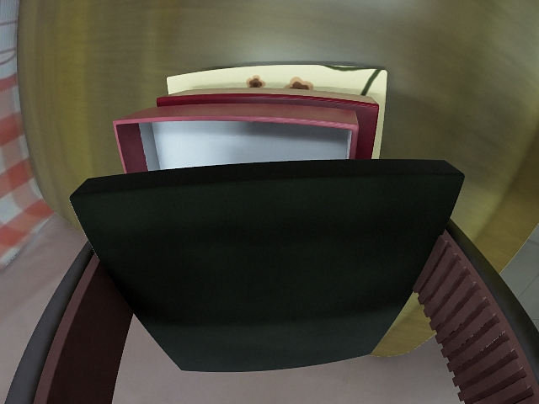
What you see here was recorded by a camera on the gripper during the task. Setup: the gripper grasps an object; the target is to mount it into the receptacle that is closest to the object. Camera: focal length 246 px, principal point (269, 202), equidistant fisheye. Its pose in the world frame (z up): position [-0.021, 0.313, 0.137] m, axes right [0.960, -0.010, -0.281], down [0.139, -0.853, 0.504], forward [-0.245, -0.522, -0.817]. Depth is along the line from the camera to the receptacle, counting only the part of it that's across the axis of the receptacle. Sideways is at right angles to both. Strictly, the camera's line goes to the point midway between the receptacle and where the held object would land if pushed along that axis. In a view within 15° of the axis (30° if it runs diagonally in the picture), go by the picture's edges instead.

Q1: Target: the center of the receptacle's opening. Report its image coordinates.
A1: (220, 236)
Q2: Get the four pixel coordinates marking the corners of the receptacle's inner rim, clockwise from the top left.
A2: (115, 123), (353, 129), (317, 323), (164, 281)
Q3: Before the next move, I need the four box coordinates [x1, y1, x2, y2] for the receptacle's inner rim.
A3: [115, 123, 353, 323]
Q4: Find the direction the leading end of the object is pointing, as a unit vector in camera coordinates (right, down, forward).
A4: [-0.08, -0.53, 0.84]
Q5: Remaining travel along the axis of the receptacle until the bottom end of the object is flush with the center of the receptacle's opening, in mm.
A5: 19.0 mm
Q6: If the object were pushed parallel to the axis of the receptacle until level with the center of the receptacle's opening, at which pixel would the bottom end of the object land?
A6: (291, 253)
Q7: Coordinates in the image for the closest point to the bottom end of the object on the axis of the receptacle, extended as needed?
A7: (194, 274)
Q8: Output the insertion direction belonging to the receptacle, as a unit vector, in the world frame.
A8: [0.00, 0.00, -1.00]
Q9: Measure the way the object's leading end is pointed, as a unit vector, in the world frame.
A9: [-0.36, 0.02, -0.93]
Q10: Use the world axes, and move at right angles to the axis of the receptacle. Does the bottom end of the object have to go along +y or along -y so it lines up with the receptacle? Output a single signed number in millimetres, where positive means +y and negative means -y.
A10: 1.2
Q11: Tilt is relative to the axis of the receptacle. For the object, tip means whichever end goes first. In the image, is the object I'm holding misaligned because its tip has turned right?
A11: No
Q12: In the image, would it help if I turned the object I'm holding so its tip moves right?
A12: Yes
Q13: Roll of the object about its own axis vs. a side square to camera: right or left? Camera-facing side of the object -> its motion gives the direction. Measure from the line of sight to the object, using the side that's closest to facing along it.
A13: right
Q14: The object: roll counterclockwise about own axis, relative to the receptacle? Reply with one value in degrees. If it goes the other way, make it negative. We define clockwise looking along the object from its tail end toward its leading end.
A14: 1
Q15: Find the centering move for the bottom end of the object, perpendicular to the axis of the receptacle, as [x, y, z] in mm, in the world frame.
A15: [-25.6, 1.2, 0.0]
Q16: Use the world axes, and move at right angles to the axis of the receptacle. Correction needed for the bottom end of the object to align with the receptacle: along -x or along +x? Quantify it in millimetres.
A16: 25.6 mm -x
